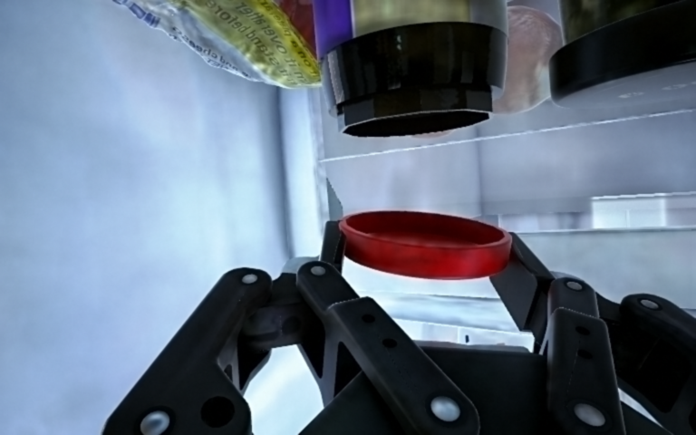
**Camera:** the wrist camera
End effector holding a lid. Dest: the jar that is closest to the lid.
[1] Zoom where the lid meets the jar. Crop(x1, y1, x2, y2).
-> crop(260, 0, 560, 300)
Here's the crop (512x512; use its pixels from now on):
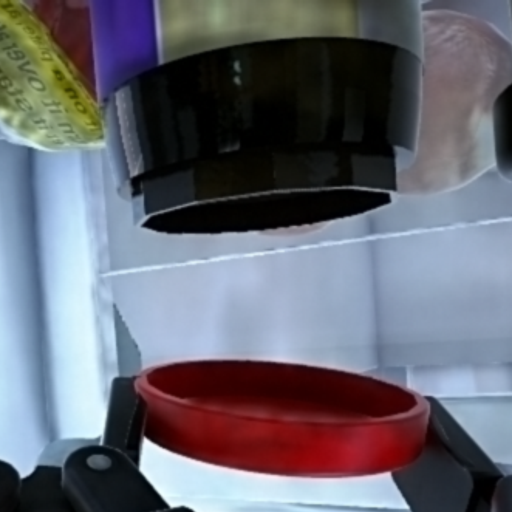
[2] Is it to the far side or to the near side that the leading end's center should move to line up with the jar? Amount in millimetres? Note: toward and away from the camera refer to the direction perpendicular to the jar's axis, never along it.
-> Unclear from this view: probably between 6.0 mm to the near side and 4.0 mm to the far side. A closer look or another angle would help.
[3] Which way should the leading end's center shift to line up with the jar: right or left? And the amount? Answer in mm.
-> 0.4 mm left
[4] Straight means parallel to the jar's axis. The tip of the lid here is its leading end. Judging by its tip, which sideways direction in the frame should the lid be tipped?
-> Left
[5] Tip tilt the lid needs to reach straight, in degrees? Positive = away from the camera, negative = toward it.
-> +6°
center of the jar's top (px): (263, 214)
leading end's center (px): (277, 384)
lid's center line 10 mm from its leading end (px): (273, 428)
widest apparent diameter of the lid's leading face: 296 px
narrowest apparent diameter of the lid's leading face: 59 px
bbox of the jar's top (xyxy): [136, 187, 398, 234]
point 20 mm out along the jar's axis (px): (270, 305)
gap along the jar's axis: 37.8 mm
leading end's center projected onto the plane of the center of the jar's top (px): (265, 214)
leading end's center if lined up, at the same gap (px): (275, 384)
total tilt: 11 degrees
